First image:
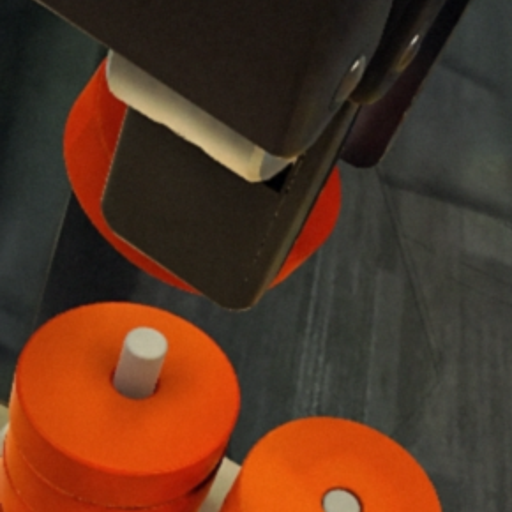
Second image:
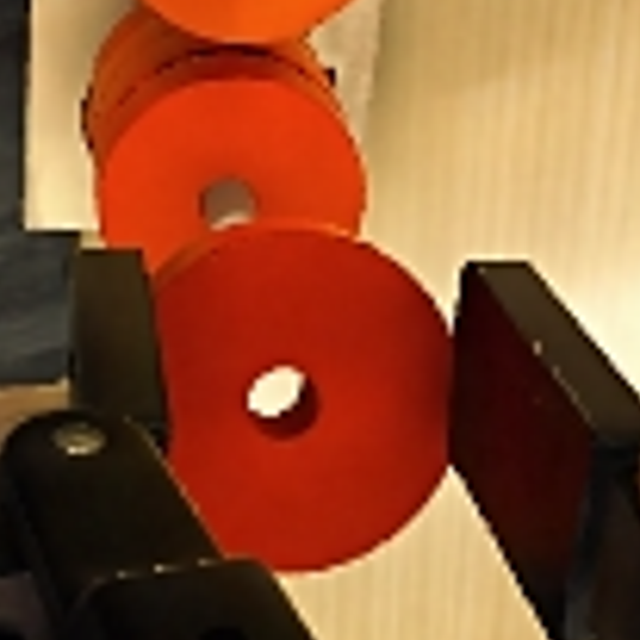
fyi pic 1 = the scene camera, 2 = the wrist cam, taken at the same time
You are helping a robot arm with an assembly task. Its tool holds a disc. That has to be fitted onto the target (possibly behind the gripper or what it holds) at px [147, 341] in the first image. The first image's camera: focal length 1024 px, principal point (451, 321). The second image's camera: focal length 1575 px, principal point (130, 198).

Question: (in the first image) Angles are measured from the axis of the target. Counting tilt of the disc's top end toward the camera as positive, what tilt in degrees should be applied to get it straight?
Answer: -8°
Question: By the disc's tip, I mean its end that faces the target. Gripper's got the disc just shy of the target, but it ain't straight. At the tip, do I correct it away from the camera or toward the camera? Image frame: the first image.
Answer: Toward
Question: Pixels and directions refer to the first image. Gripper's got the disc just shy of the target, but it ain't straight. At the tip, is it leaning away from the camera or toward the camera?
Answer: Away
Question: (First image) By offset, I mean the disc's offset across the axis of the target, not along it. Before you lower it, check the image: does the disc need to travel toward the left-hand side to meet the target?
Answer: No
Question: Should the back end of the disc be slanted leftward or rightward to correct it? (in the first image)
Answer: It should be slanted leftward.
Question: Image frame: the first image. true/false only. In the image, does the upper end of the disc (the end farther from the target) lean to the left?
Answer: false
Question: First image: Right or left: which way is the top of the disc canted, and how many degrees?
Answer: Right, 16 degrees
